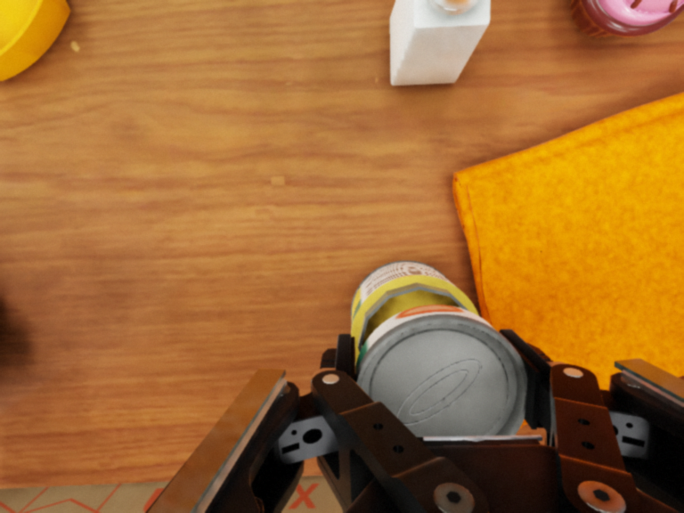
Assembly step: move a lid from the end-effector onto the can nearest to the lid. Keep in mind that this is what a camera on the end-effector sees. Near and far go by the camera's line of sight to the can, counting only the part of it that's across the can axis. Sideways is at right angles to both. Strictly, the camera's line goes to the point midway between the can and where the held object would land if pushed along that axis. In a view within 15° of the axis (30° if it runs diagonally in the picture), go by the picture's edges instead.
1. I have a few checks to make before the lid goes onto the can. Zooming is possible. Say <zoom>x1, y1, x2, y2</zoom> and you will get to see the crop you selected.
<zoom>290, 213, 590, 513</zoom>
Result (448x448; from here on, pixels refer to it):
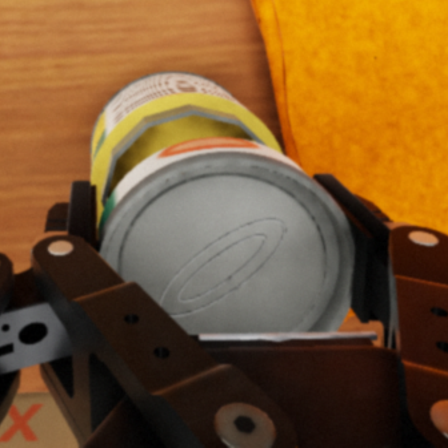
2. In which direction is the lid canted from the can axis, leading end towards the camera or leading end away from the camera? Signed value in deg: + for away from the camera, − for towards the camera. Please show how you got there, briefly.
Leading end at (213, 247)
10 mm back along its center line: (221, 269)
If it were straight, that would be at (221, 266)
The difference has a component of 2.9 px away from the camera
At about 3.76 px/mm, that's 2.9 / 3.76 = 0.8 mm
Its back end leans asin(0.8 / 10) = 5° that way, so its leading end points towards the camera
Final answer: -5
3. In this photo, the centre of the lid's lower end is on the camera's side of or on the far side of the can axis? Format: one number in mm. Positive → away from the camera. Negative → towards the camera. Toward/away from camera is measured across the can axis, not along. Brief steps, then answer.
Leading end at (213, 247), can at (193, 200)
Gap along the axis ≈ 21.2 mm
Pushed straight on, it lands at (199, 215)
Its miss has a component of 16.1 px away from the camera
Scale that way ≈ 3.13 px/mm
Offset = 16.1 / 3.13 = 5.1 mm
Final answer: 5.1
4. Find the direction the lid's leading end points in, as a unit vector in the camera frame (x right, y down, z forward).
[0.03, -0.22, 0.97]
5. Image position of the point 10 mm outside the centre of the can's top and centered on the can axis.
(199, 213)
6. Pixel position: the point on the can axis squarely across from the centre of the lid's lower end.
(207, 230)
